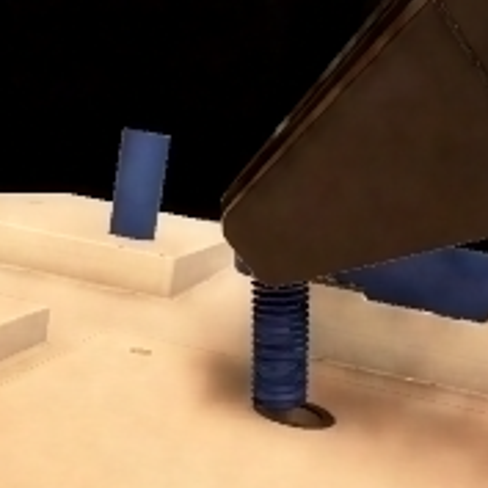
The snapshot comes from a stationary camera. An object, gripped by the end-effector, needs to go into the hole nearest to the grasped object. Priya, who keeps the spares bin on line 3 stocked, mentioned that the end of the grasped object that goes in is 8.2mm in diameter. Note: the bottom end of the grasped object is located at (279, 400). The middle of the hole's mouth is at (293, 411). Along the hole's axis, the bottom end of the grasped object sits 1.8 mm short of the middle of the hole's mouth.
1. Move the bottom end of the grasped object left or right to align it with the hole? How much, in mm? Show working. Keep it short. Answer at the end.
Bottom at (279, 400), hole at (293, 411)
Gap along the axis ≈ 1.8 mm
Pushed straight in, it lands at (277, 411)
Its miss has a component of 16.4 px left
Scale that way ≈ 6.69 px/mm
Offset = 16.4 / 6.69 = 2.5 mm
Answer: 2.5 mm right
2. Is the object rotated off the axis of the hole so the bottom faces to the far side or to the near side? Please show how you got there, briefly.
If it were straight, the object would be seen about 71° from end-on
It's seen about 65° from end-on
Its tail end leans 71 - 65 = 6° to the near side, so its bottom points to the far side
Answer: far side
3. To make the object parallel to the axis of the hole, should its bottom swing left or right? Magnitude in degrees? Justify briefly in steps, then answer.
Bottom at (279, 400)
10 mm back along its center line: (280, 336)
If it were straight, that would be at (292, 335)
The difference has a component of 11.3 px left
At about 6.91 px/mm, that's 11.3 / 6.91 = 1.6 mm
Its tail end leans asin(1.6 / 10) = 9° that way, so its bottom points right
Answer: 9° left
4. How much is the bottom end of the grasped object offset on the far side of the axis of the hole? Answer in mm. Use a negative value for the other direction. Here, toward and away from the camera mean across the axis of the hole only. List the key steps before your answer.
Bottom at (279, 400), hole at (293, 411)
Gap along the axis ≈ 1.8 mm
Pushed straight in, it lands at (277, 411)
Its miss has a component of 3.0 px to the near side
Scale that way ≈ 2.24 px/mm
Offset = 3.0 / 2.24 = 1.3 mm
Answer: -1.3
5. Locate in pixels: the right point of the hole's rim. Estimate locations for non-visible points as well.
(322, 418)
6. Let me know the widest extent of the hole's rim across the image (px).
59
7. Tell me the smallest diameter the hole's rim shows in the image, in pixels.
20
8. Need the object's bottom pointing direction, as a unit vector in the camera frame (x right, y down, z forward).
[0.00, 0.96, 0.29]
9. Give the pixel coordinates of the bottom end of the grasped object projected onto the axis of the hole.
(296, 400)
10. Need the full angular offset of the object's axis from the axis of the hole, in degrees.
12
